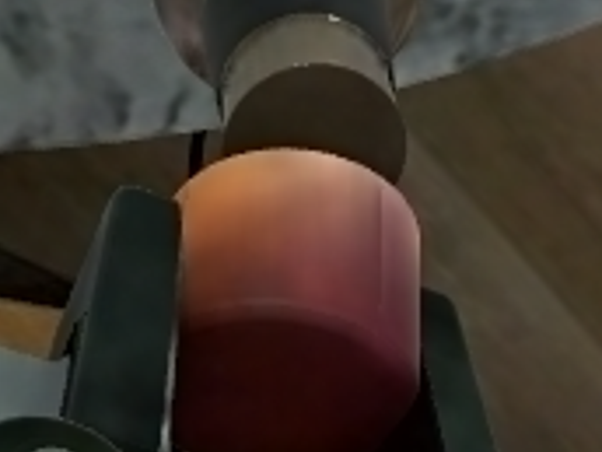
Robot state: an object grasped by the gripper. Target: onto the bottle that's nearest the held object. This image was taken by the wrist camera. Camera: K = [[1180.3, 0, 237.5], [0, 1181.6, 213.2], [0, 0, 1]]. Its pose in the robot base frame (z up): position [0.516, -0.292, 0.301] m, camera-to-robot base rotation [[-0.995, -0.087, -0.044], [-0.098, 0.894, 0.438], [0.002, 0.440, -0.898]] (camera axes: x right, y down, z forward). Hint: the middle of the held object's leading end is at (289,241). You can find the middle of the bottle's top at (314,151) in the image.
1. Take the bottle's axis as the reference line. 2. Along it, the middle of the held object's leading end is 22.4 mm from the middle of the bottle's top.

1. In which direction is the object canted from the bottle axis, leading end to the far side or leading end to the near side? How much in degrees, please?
near side, 19°

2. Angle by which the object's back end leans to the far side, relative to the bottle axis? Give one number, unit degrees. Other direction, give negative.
19
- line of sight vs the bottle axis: 23°
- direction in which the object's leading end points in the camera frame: [0.09, -0.71, 0.70]

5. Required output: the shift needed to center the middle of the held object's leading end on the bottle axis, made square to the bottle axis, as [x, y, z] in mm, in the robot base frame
[-3.7, -0.3, 0.0]
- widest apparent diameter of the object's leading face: 257 px
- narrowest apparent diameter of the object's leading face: 175 px

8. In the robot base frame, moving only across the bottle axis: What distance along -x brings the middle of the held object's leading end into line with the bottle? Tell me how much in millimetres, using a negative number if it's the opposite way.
3.7
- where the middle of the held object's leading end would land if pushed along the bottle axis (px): (281,151)

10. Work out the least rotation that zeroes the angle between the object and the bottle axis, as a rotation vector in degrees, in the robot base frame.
[20, -4, 0]

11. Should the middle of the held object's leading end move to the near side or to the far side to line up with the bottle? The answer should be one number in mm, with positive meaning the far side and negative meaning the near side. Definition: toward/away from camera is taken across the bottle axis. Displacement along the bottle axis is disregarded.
0.5

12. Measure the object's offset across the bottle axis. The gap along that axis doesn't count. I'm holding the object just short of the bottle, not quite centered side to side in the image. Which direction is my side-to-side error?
Leftward.

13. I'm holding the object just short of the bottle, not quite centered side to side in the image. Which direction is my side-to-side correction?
Rightward.
